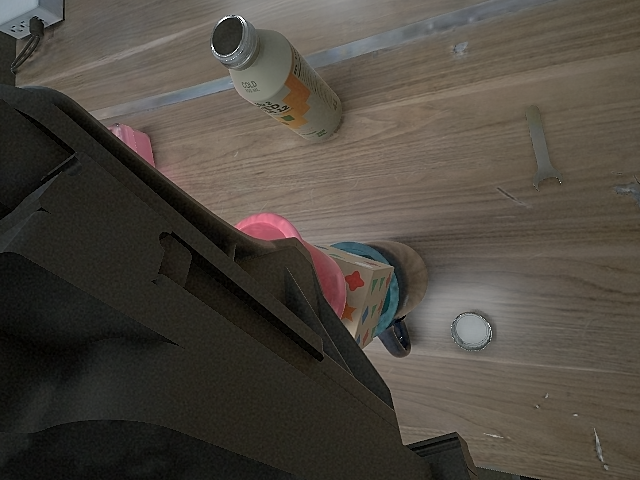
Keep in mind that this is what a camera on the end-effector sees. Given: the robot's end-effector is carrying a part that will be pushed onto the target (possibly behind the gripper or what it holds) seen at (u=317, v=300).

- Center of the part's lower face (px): [308, 297]
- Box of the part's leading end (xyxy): [274, 252, 347, 345]
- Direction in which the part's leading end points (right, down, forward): [0.61, 0.27, 0.74]
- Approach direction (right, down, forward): [0.40, 0.03, 0.92]
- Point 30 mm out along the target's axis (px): [294, 307]
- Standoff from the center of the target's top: 15.0 mm
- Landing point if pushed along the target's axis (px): [318, 294]
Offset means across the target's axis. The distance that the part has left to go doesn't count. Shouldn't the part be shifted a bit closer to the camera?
No
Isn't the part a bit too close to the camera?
Yes
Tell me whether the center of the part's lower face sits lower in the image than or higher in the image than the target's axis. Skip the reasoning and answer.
Higher
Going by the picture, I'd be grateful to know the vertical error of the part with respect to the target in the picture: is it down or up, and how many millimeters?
Up, 3.1 mm
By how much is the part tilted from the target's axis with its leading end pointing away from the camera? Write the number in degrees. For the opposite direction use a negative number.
-11
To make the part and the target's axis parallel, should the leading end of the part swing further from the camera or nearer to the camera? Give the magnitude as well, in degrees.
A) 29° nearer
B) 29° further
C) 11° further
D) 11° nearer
C
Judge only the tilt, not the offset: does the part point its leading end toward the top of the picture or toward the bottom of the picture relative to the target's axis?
Down
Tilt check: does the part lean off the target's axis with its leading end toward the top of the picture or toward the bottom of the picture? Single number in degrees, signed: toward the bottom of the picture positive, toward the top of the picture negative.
18
